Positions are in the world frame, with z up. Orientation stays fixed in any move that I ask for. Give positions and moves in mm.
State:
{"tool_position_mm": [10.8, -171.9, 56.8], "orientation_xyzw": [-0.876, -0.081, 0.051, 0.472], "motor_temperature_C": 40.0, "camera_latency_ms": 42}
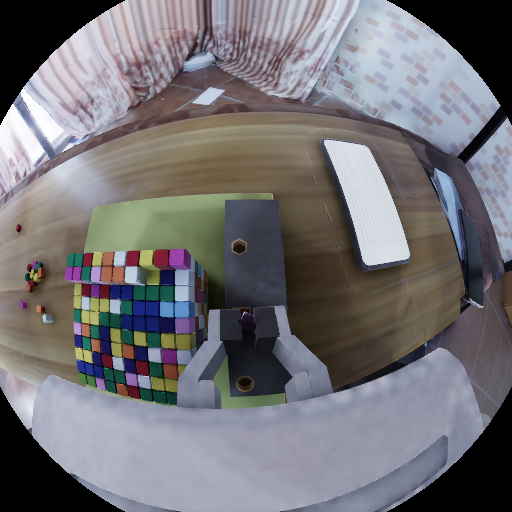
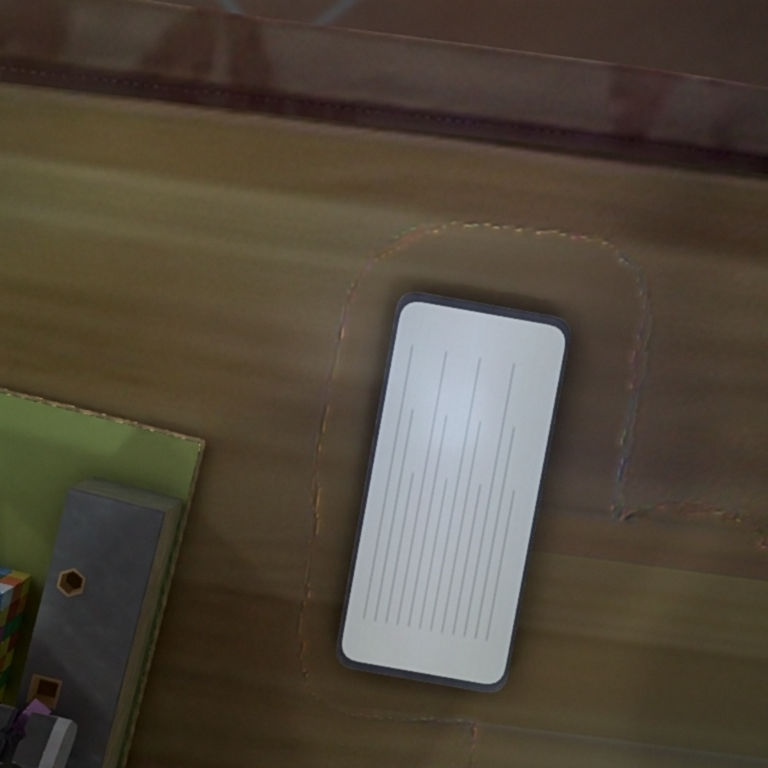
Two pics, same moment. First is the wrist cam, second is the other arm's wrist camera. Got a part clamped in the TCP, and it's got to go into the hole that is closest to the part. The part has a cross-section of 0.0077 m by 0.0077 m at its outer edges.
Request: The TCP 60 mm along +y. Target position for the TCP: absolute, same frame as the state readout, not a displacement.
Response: [10.8, -111.9, 56.8]

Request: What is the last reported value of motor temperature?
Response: 40.0 C
